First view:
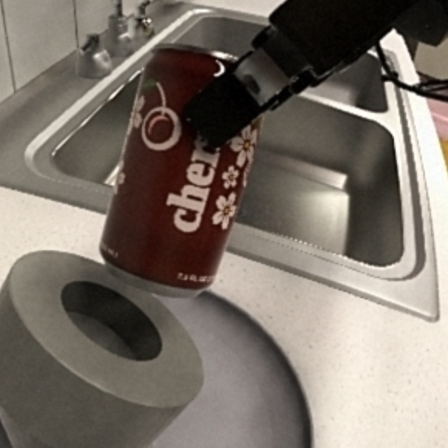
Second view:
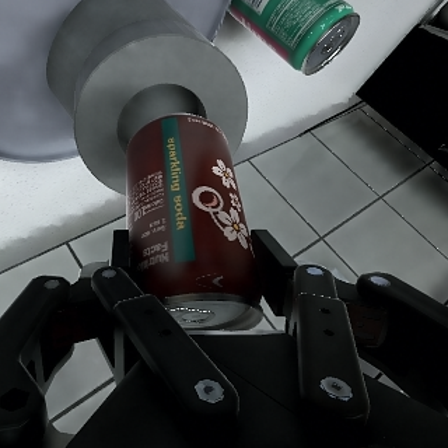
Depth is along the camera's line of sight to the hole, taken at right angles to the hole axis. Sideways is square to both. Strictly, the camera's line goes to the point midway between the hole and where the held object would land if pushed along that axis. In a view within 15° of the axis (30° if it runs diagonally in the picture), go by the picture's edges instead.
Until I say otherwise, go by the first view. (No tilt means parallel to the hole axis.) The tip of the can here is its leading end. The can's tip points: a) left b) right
b

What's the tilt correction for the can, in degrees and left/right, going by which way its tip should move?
17° left

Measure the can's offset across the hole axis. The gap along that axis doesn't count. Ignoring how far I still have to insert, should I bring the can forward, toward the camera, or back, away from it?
I should bring it back.

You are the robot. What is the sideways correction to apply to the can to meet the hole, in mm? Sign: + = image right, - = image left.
-4.8 mm

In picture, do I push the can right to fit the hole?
No

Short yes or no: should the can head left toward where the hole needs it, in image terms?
Yes

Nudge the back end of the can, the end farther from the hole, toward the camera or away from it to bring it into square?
Toward the camera
